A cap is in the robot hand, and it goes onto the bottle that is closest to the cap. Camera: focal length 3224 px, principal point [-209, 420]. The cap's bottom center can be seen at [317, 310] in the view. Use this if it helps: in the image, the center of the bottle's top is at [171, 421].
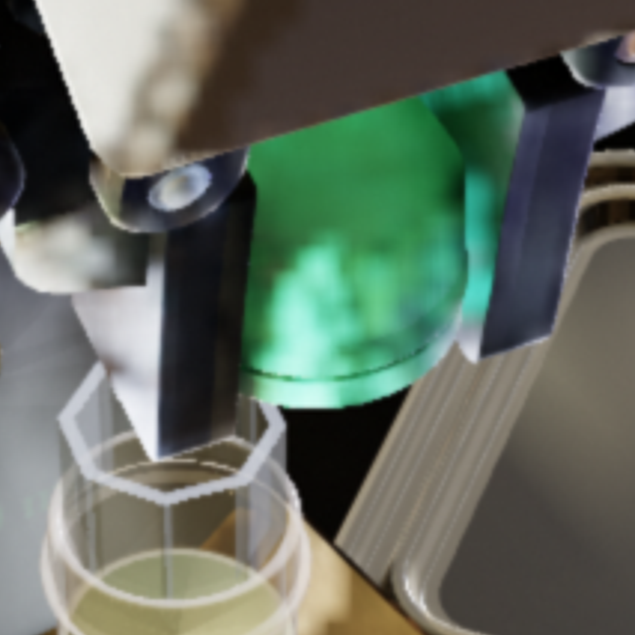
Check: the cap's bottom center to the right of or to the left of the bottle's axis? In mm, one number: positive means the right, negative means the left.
13
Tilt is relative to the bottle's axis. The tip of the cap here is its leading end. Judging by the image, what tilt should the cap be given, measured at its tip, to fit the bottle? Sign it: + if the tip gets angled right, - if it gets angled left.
-2°
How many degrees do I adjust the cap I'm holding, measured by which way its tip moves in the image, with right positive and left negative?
-2°
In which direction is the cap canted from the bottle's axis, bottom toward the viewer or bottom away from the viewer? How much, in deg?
Toward, 1°
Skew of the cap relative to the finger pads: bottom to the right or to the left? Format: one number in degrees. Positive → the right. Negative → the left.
0
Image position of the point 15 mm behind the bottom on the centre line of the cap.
[314, 181]
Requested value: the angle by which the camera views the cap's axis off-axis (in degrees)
47°
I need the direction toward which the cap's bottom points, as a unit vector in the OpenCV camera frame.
[0.13, 0.71, 0.69]
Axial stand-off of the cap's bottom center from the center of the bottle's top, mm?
14 mm
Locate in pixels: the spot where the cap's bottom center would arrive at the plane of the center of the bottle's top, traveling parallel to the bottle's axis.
[315, 419]
